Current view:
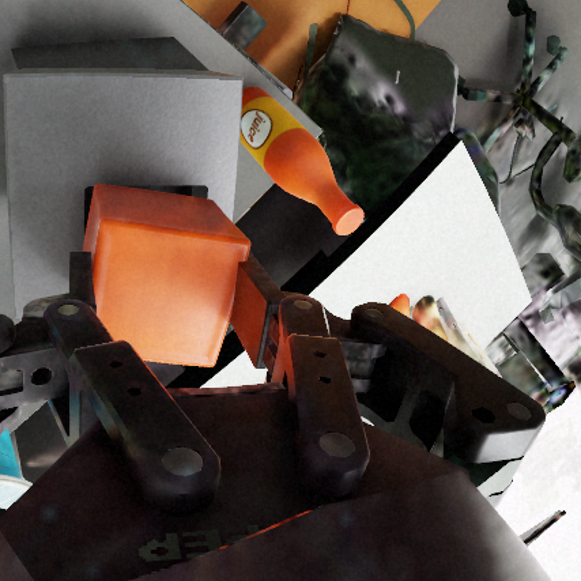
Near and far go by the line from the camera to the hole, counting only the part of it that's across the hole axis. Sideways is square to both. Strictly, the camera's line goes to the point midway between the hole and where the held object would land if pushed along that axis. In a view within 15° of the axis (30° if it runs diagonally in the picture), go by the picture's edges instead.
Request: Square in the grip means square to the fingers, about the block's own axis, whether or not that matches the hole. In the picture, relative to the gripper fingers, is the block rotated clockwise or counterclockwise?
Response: It's rotated clockwise.
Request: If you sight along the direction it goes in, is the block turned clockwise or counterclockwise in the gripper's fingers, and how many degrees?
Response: Clockwise, 9 degrees
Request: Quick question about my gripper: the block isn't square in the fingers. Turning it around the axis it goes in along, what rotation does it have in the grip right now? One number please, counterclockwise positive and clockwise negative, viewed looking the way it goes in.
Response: -9°
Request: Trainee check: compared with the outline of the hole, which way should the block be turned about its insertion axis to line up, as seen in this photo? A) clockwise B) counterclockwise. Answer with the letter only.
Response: B
